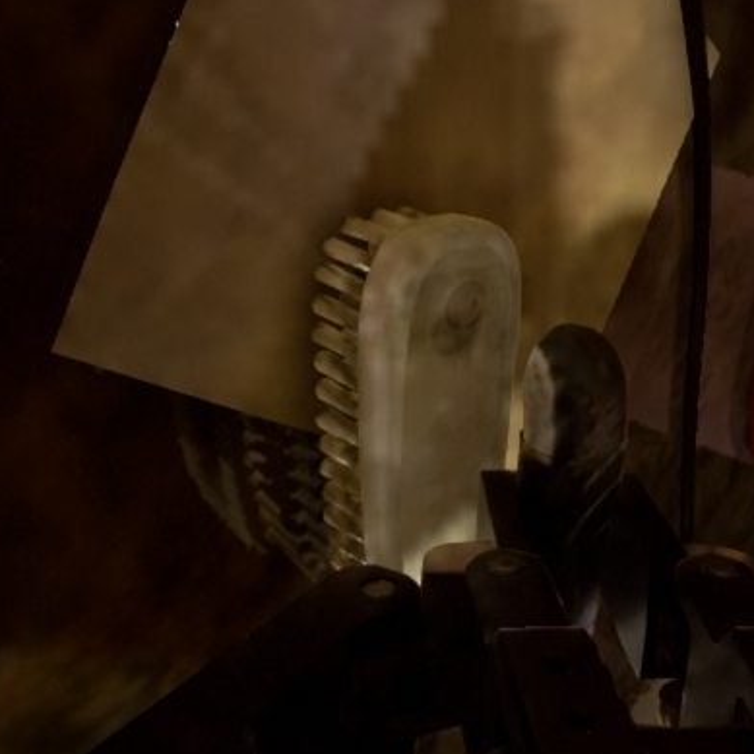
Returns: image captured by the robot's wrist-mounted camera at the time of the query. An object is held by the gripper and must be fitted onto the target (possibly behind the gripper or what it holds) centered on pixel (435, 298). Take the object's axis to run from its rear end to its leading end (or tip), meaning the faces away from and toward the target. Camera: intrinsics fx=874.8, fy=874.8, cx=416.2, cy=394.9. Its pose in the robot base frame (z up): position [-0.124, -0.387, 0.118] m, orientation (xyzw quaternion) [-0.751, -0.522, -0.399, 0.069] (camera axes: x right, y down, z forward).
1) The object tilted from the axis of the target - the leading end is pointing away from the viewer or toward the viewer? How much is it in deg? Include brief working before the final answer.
Leading end at (380, 424)
50 mm back along its center line: (539, 508)
If it were straight, that would be at (542, 510)
The difference has a component of 3.6 px toward the viewer
At about 2.76 px/mm, that's 3.6 / 2.76 = 1.3 mm
Its rear end leans asin(1.3 / 50) = 1° that way, so its leading end points away from the viewer
=> 1 deg away
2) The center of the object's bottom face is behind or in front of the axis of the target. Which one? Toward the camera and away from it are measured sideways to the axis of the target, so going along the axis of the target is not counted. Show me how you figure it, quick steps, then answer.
Leading end at (380, 424), target at (435, 298)
Gap along the axis ≈ 3.2 mm
Pushed straight on, it lands at (371, 420)
Its miss has a component of 10.4 px toward the viewer
Scale that way ≈ 2.91 px/mm
Offset = 10.4 / 2.91 = 3.6 mm
=> In front
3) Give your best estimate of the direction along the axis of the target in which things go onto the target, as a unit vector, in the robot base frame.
[0.00, 0.00, -1.00]
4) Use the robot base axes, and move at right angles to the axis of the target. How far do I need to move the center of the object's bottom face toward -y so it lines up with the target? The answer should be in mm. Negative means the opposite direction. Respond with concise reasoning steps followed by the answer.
Move toward the bottom of the picture ≈ -32.8 mm, along [0.73, -0.68, 0.00]
Move away from the viewer ≈ 3.6 mm, along [0.68, 0.73, 0.00]
y: -32.8 × -0.68 + 3.6 × 0.73 = 24.9 mm
=> -24.9
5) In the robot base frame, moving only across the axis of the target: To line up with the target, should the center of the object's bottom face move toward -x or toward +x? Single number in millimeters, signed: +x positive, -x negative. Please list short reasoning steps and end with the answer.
Move toward the bottom of the picture ≈ -32.8 mm, along [0.73, -0.68, 0.00]
Move away from the viewer ≈ 3.6 mm, along [0.68, 0.73, 0.00]
x: -32.8 × 0.73 + 3.6 × 0.68 = -21.5 mm
=> -21.5
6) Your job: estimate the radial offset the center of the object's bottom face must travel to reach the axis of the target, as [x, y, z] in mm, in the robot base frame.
[-21.6, 24.9, 0.0]
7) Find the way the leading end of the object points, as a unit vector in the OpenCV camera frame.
[-0.65, -0.31, 0.69]
